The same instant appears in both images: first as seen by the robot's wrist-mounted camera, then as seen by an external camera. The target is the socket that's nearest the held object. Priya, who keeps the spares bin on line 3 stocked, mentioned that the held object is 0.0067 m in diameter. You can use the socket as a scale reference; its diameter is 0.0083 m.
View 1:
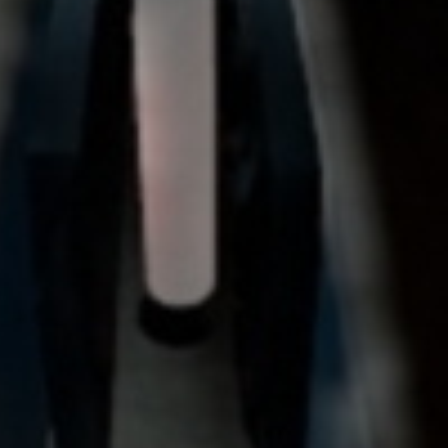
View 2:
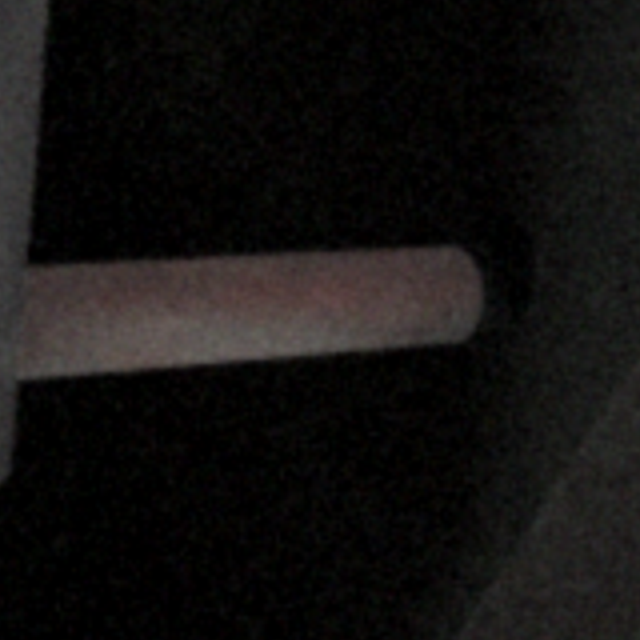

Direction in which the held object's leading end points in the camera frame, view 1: [0.02, 0.82, 0.57]
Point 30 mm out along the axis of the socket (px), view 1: (173, 99)
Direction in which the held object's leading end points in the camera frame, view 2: [0.75, -0.04, 0.66]
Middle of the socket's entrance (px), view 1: (178, 314)
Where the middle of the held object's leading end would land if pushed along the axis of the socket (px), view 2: (487, 293)
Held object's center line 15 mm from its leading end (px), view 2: (264, 306)
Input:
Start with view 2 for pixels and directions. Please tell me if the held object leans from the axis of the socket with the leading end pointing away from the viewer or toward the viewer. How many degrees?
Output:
2° toward
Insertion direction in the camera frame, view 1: [0.01, 0.78, 0.62]
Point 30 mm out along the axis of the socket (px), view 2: (89, 267)
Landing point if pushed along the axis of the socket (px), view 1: (181, 297)
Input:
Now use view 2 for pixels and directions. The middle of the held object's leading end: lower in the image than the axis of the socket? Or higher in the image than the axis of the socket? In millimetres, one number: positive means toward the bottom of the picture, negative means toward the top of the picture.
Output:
2
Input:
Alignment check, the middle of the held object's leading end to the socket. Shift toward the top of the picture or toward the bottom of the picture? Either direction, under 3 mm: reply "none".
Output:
none
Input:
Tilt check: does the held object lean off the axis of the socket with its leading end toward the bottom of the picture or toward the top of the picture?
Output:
Up
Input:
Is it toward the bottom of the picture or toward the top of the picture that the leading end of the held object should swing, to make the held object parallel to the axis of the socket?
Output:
Down
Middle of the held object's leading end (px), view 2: (460, 293)
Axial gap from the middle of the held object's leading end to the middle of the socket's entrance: 2 mm
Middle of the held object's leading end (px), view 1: (180, 284)
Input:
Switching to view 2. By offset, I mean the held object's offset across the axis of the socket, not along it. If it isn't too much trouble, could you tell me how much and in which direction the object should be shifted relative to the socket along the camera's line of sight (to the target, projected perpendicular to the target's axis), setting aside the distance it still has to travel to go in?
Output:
1 mm toward the camera
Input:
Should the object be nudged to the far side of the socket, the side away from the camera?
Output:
No
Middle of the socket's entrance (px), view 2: (499, 270)
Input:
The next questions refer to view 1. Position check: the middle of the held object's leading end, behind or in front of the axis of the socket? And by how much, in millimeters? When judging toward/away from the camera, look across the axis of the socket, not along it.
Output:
2 mm behind
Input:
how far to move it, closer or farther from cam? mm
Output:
closer, 2 mm
